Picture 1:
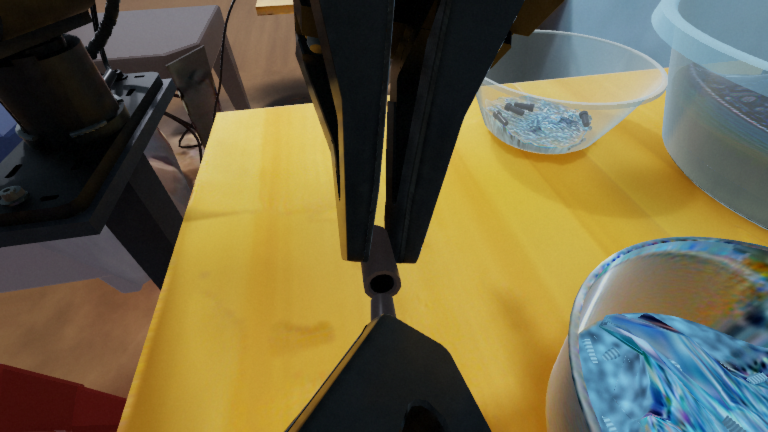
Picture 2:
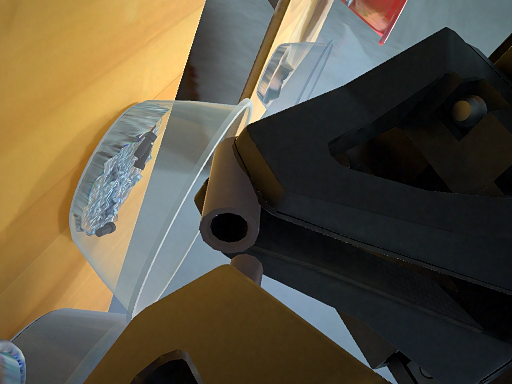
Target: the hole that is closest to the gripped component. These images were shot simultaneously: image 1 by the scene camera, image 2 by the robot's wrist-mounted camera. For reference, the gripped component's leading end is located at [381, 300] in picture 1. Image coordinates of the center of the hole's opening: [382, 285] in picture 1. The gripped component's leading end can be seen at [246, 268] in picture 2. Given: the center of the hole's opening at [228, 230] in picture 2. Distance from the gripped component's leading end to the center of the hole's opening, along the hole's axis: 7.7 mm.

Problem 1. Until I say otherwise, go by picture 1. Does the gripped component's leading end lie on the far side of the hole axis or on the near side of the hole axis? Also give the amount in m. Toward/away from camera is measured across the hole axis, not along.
near side, 0.0029 m
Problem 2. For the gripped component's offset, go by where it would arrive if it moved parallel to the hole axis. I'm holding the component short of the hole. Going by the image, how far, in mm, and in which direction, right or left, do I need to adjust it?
0.7 mm, right
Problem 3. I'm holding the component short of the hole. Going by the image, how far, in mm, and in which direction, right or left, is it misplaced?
0.7 mm, left
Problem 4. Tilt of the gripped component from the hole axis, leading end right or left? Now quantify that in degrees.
right, 2.7°
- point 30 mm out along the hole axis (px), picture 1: [404, 419]
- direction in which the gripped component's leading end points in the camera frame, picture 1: [-0.08, -0.61, 0.79]
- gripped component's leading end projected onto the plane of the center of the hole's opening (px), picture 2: [249, 232]
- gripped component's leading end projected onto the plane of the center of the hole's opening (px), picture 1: [378, 276]
